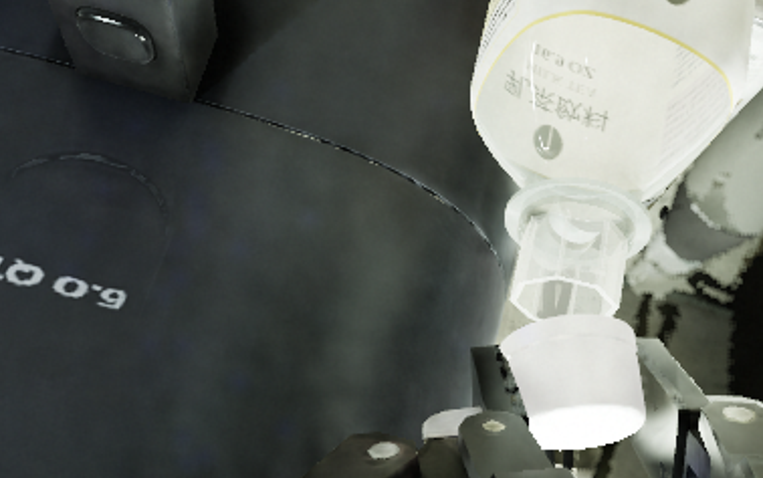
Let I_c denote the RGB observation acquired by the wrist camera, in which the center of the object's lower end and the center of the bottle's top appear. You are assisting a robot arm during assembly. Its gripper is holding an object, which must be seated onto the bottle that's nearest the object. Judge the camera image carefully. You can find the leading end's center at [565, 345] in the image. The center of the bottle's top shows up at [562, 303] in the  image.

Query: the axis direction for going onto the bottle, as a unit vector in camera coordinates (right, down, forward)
[0.22, -0.92, 0.34]
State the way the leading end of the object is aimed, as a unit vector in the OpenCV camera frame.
[-0.04, -0.92, 0.39]
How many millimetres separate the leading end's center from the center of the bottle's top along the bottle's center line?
8.7 mm
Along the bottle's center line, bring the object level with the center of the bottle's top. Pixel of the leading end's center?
[571, 309]
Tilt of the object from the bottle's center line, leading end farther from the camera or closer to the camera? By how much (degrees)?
farther, 0.9°
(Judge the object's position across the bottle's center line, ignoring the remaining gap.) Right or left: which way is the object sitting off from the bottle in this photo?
right
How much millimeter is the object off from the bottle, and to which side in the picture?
2.0 mm to the right
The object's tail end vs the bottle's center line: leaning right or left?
right
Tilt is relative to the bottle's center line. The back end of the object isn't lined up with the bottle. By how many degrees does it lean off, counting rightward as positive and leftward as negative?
+15.2°
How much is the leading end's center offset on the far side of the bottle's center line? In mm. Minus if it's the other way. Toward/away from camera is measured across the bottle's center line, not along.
2.1
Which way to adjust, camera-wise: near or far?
Near.
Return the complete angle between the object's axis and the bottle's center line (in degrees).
15.2°
